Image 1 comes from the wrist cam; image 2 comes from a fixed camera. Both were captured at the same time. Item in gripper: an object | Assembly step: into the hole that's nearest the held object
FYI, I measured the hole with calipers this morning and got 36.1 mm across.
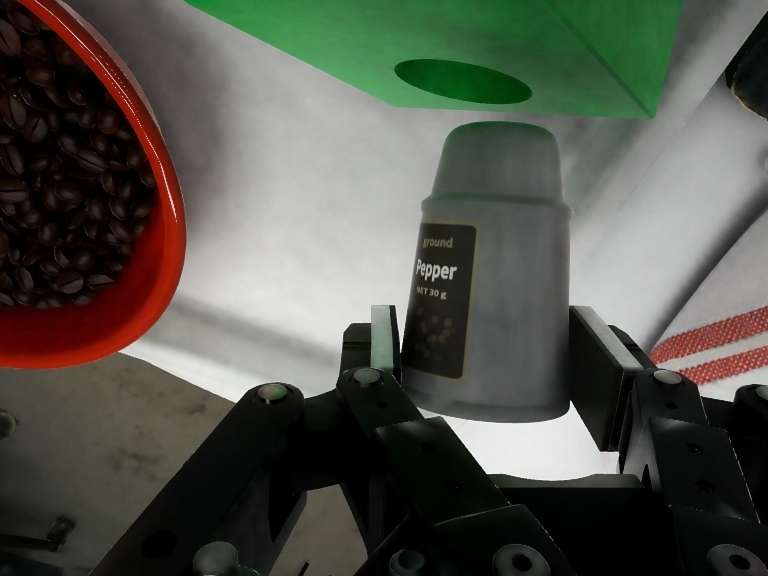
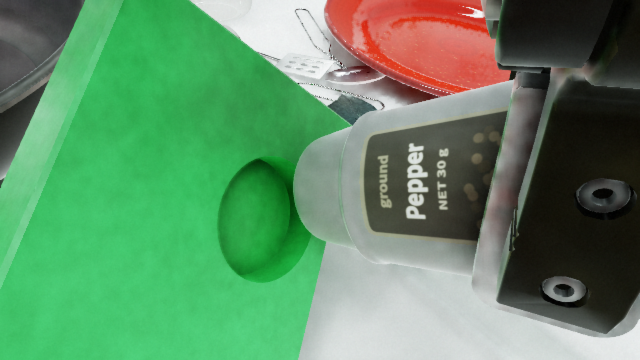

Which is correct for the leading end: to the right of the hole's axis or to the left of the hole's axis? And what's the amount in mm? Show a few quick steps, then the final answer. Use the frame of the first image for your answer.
Leading end at (502, 128), hole at (462, 83)
Gap along the axis ≈ 9.5 mm
Pushed straight in, it lands at (510, 91)
Its miss has a component of 48.5 px right
Scale that way ≈ 3.9 px/mm
Offset = 48.5 / 3.9 = 12.4 mm
=> Right, 12.4 mm

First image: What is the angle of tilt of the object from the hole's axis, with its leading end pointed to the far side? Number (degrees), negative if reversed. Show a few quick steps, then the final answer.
If it were straight, the object would be seen about 79° from end-on
It's seen about 80° from end-on
Its back end leans 80 - 79 = 1° to the far side, so its leading end points to the near side
=> -1

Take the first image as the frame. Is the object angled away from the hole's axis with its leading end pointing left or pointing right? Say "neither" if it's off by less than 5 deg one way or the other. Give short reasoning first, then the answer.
Leading end at (502, 128)
50 mm back along its center line: (486, 320)
If it were straight, that would be at (461, 317)
The difference has a component of 25.7 px right
At about 3.83 px/mm, that's 25.7 / 3.83 = 6.7 mm
Its back end leans asin(6.7 / 50) = 8° that way, so its leading end points left
=> Left

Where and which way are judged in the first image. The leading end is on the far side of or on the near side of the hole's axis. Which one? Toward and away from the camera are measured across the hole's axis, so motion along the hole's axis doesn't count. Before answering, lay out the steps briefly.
The first image: leading end at (502, 128), hole at (462, 83)
The second image: leading end at (317, 189), hole at (271, 219)
Let g be the gap along the axis, d the offset away from the first image's camera, and s the offset to the right in the first image
s ≈ 12.4 mm
In the first image it looks 8.8 mm out along the axis: 0.97 g + 0.25 d - 0.01 s = 8.8
In the second image it looks -10.3 mm across the axis (down is positive): 0.64 d - 0.76 s = -10.3
Solving: g = 9.6 mm, d = -1.4 mm
=> Near side

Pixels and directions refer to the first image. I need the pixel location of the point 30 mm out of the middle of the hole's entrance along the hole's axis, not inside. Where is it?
(438, 197)

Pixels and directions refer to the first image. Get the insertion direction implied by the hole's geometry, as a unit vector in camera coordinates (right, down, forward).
[0.20, -0.98, -0.08]

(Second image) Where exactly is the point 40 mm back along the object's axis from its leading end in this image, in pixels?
(460, 184)

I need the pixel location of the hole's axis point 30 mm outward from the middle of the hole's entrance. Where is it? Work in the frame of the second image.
(356, 230)

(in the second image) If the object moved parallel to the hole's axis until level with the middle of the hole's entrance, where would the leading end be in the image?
(294, 187)

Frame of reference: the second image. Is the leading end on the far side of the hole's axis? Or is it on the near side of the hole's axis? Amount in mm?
Far side, 7.8 mm

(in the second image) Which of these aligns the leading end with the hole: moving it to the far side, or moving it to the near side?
Near side
